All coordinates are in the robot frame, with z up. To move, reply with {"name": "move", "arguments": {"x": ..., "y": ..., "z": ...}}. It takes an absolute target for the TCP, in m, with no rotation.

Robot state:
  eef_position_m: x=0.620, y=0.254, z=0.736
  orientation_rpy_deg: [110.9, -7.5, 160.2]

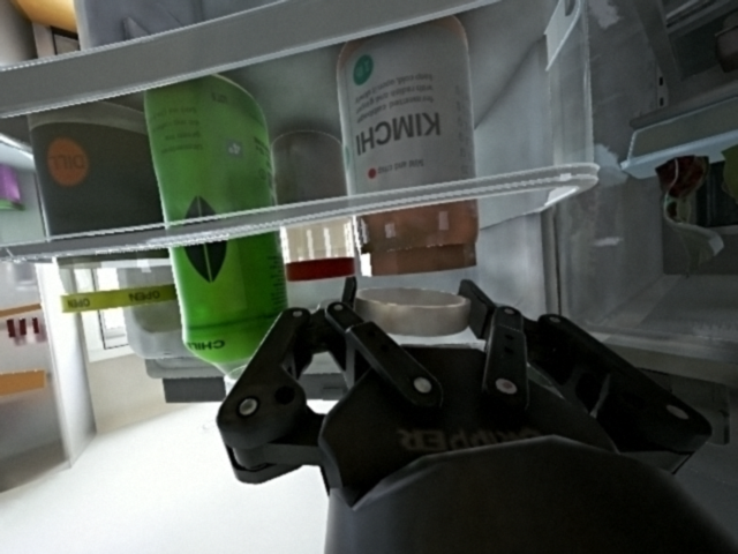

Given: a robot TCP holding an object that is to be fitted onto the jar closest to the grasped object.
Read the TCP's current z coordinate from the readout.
0.736
